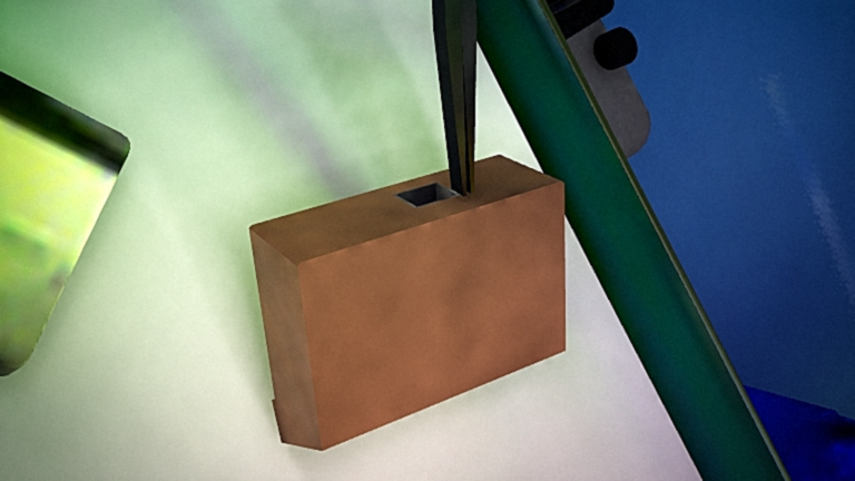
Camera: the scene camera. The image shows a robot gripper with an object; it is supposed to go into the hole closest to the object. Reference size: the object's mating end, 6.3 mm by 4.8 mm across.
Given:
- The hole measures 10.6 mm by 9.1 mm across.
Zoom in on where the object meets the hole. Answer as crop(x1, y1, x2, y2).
crop(330, 20, 570, 260)
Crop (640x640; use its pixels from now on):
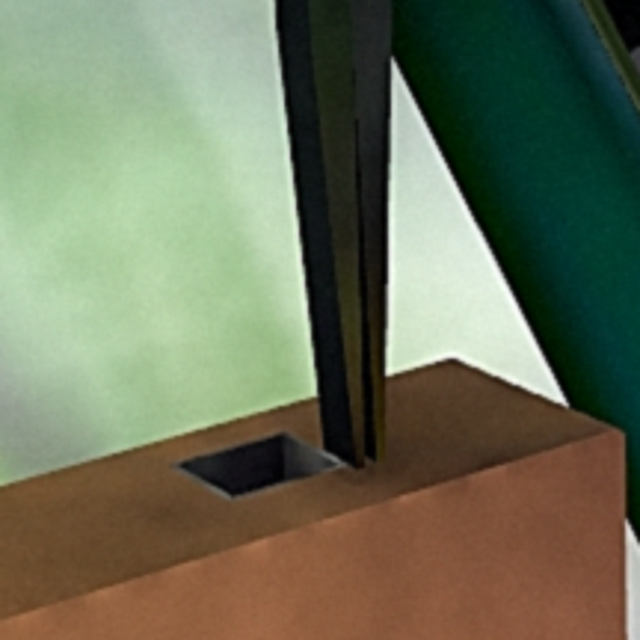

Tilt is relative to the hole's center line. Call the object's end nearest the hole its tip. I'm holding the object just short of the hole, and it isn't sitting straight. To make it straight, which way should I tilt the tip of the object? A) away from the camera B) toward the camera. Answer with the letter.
B

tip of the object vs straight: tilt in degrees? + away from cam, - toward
+3.8°

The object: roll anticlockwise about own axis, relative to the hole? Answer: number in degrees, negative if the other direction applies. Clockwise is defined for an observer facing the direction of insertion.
0.6

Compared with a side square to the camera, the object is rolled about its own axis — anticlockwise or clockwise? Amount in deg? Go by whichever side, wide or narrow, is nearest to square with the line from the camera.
anticlockwise, 33.6°

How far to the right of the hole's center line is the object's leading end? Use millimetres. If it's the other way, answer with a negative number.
8.0

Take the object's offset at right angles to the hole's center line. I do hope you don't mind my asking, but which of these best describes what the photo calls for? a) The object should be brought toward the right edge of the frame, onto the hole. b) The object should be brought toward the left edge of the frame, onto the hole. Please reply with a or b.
b

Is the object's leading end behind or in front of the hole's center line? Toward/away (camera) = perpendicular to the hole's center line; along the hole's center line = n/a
in front

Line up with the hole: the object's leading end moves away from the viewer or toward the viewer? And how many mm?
away, 3.5 mm
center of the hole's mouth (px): [258, 464]
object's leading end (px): [354, 455]
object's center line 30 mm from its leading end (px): [338, 106]
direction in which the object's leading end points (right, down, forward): [0.06, 0.88, 0.47]
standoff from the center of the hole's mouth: 1.7 mm
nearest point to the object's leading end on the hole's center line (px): [256, 446]
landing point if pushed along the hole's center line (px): [355, 474]
